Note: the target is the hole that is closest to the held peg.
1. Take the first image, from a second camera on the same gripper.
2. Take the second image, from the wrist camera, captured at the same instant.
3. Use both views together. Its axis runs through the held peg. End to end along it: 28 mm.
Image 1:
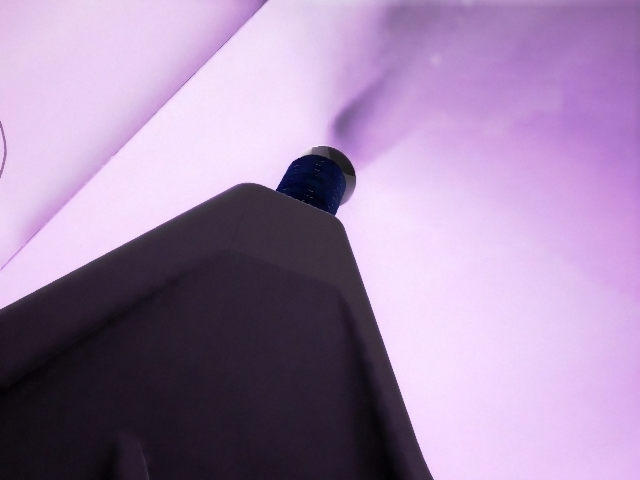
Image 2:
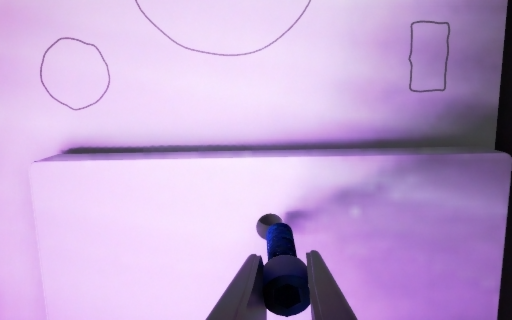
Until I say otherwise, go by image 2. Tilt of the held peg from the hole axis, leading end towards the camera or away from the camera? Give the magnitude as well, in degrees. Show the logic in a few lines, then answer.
Leading end at [279, 233]
20 mm back along its center line: [284, 275]
If it were straight, that would be at [283, 261]
The difference has a component of 14.0 px away from the camera
At about 3.72 px/mm, that's 14.0 / 3.72 = 3.8 mm
Its tail end leans asin(3.8 / 20) = 11° that way, so its leading end points towards the camera
Answer: towards, 11°
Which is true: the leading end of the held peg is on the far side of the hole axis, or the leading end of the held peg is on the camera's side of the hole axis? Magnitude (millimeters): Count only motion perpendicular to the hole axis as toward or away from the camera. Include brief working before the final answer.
Image 2: leading end at [279, 233], hole at [270, 227]
Image 1: leading end at [316, 181], hole at [324, 177]
Let g be the gap along the axis, d the offset away from image 2's camera, and s the offset to the right in image 2
s ≈ 2.5 mm
In image 2 it looks 1.9 mm out along the axis: 0.34 g + 0.94 d - 0.03 s = 1.9
In image 1 it looks 1.1 mm out along the axis: 0.47 g - 0.88 s = 1.1
Solving: g = 7.0 mm, d = -0.4 mm
Answer: camera's side, 0.4 mm
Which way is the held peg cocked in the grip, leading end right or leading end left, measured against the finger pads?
left
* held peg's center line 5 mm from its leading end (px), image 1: [307, 199]
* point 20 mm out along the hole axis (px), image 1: [265, 233]
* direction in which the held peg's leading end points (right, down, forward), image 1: [0.21, -0.52, 0.82]
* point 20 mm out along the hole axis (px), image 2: [272, 252]
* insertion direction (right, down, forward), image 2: [0.01, -0.18, 0.98]
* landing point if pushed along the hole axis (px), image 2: [278, 225]
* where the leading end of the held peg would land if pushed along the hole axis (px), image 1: [334, 164]
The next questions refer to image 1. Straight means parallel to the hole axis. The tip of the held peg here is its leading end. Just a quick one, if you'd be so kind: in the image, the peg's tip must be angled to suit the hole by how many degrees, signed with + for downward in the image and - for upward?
+7°
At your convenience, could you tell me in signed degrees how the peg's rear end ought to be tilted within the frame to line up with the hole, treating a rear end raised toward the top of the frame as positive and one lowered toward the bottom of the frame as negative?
+7°
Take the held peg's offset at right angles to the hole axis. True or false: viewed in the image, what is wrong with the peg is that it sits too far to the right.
True
